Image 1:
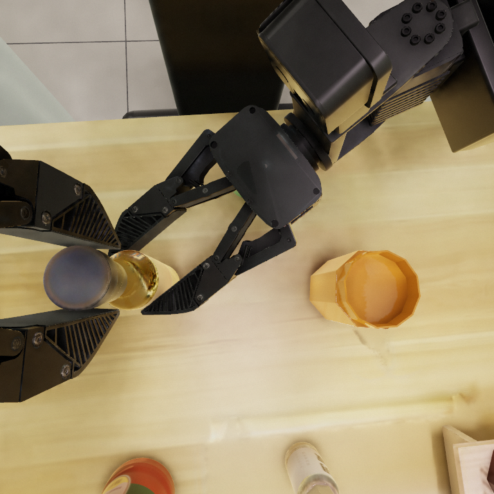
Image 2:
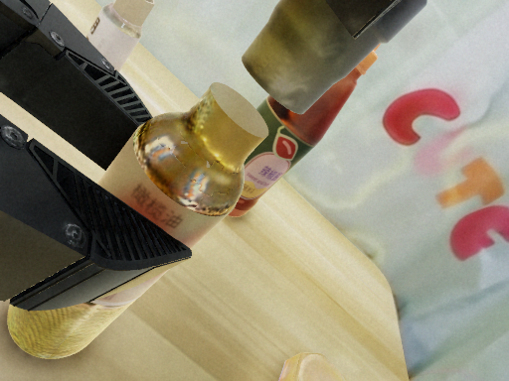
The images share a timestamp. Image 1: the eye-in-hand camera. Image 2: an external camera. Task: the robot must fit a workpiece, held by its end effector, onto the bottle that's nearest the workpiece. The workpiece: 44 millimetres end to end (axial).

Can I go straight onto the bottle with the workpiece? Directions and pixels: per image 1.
No. Move the workpiece 2.8 mm toward the top of the picture and 1.8 mm nearer to the camera. Then push it straight on.
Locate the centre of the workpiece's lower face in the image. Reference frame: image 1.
(106, 281)
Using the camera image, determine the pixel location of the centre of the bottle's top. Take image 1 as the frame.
(116, 278)
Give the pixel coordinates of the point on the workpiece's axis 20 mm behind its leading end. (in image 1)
(94, 280)
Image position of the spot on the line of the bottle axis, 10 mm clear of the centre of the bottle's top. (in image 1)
(111, 277)
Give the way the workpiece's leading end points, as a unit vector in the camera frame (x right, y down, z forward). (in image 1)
[-0.08, 0.13, 0.99]
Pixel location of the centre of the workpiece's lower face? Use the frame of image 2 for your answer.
(273, 85)
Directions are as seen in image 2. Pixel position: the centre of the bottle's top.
(241, 109)
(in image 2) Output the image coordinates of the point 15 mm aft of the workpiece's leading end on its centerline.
(306, 47)
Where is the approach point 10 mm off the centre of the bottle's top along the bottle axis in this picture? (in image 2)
(261, 87)
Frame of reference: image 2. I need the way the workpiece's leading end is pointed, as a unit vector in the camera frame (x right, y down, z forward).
[-0.64, 0.63, 0.44]
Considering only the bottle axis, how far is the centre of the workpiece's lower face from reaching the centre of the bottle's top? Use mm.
12.5 mm
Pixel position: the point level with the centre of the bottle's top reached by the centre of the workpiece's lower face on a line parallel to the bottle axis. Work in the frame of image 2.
(248, 113)
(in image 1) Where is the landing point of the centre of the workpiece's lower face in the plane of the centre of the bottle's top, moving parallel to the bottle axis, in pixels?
(112, 281)
